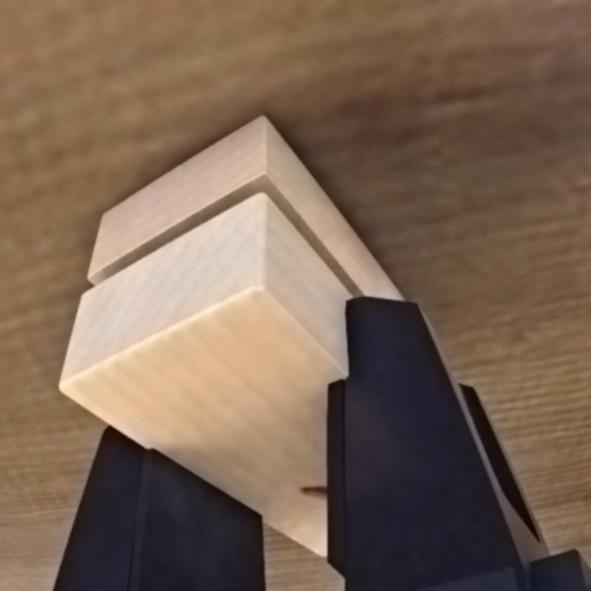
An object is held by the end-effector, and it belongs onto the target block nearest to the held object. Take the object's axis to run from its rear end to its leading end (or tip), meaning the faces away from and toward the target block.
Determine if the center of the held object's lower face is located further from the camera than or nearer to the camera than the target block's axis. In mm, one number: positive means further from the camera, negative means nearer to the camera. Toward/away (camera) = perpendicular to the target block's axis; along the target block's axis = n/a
-1.9
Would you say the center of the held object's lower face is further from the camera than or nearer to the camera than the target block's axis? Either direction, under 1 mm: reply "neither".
nearer
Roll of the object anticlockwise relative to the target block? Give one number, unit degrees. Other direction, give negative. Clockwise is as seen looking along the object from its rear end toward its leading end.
0
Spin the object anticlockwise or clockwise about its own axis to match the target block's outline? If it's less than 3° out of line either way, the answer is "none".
none
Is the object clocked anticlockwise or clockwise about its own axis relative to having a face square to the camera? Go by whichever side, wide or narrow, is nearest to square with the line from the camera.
anticlockwise
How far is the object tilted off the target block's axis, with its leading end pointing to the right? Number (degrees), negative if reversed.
+1
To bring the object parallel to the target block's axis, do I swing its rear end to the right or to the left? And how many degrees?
1° right
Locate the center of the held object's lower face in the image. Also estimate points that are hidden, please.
(299, 372)
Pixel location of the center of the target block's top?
(295, 354)
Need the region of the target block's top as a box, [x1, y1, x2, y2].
[83, 171, 458, 464]
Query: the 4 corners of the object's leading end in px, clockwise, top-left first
(79, 292), (262, 186), (465, 431), (319, 480)
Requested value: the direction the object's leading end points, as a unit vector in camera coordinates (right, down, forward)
[-0.01, -0.76, 0.65]
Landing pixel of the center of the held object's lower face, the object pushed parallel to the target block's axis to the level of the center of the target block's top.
(297, 345)
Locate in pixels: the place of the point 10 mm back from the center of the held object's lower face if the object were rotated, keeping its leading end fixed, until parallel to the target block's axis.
(302, 430)
